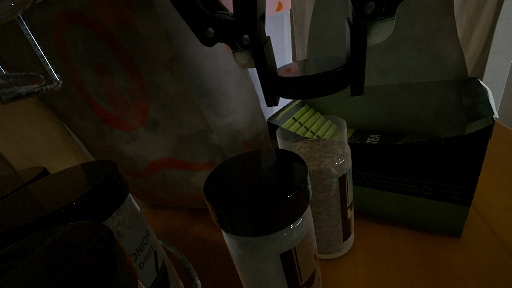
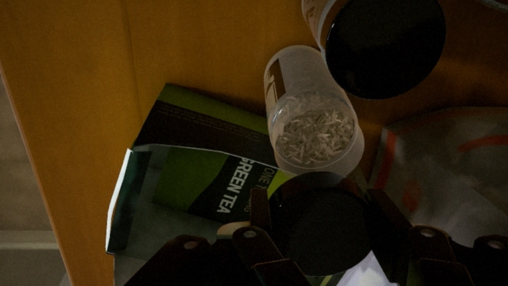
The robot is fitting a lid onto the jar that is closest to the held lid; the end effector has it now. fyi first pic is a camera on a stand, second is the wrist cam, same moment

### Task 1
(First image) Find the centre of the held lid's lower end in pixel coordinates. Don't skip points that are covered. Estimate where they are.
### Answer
(311, 86)
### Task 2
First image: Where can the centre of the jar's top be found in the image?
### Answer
(312, 149)
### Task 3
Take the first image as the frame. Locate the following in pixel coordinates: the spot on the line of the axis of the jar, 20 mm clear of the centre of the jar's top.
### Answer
(308, 118)
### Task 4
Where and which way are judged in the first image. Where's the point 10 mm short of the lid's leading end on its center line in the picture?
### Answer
(310, 70)
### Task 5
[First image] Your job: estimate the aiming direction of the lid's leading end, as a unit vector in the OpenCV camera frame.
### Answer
[0.21, 0.85, 0.49]
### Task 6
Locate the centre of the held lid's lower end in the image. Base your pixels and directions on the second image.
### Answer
(317, 216)
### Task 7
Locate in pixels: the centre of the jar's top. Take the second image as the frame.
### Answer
(314, 133)
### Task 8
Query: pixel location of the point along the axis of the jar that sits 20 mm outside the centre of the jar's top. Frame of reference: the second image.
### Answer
(321, 156)
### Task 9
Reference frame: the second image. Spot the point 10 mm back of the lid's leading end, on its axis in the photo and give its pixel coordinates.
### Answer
(320, 231)
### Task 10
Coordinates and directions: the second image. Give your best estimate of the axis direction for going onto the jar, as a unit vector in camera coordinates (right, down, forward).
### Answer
[-0.01, -0.51, 0.86]
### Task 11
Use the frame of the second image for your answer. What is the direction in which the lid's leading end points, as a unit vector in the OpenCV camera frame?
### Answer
[0.01, -0.45, 0.89]
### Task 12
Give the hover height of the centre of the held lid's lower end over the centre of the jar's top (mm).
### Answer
32.7 mm
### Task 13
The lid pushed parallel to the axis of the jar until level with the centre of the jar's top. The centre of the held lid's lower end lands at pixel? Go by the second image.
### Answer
(306, 172)
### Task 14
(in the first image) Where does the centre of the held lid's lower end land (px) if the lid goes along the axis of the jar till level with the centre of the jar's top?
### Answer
(316, 133)
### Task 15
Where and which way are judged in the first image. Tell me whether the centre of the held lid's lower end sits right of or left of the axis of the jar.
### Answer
Right
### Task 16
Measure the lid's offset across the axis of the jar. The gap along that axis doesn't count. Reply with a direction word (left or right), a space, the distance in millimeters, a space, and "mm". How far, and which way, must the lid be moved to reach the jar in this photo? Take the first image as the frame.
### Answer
left 3.8 mm
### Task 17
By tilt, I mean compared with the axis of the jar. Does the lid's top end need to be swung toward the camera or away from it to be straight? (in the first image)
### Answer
The top end needs to be swung away from the camera.
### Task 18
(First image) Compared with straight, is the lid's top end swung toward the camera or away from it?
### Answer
The top end is swung toward the camera.
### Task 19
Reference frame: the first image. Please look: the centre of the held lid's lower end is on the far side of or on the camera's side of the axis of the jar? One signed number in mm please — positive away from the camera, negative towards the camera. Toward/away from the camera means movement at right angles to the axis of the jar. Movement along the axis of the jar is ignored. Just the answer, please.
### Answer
+22.1
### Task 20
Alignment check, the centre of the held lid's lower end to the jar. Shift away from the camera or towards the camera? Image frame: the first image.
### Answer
Towards
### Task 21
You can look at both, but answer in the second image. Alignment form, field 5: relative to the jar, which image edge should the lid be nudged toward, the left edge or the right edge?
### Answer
Right edge
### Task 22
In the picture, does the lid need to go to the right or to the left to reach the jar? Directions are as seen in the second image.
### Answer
It needs to go to the right.
